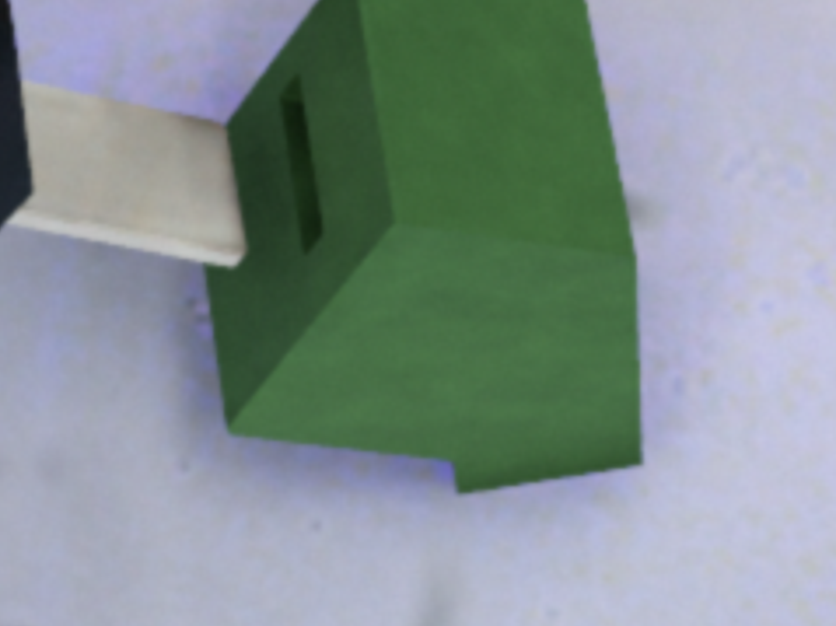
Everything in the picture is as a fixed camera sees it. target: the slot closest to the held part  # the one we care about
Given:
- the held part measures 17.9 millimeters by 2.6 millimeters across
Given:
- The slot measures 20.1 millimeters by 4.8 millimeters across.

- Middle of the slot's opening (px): (301, 163)
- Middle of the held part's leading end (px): (233, 195)
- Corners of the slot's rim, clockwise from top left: (298, 70), (323, 233), (304, 258), (279, 96)
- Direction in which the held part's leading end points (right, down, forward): [0.89, 0.18, 0.42]
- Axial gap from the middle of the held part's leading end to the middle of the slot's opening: 5.7 mm
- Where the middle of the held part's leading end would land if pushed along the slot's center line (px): (283, 202)
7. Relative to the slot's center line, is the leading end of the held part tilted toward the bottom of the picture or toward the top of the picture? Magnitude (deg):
3 degrees down
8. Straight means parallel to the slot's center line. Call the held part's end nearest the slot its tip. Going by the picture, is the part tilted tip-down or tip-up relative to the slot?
tip-down
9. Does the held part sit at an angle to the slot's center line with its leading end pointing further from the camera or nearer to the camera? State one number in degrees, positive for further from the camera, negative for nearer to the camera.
+1
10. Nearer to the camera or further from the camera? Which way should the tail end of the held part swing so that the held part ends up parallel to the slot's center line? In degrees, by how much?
1 degree further
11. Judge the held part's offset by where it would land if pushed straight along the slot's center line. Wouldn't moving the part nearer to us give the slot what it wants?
Yes
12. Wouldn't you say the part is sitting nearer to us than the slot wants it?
No
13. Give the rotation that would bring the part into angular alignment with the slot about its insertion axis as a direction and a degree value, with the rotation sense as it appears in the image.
clockwise 5 deg
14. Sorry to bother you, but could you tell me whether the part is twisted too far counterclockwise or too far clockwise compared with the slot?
Counterclockwise
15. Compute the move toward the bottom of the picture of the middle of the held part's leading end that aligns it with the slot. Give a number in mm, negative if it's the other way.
-4.2
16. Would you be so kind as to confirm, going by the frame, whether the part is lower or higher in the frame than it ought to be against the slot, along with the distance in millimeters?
Lower, 4.2 mm
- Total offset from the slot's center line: 5.2 mm
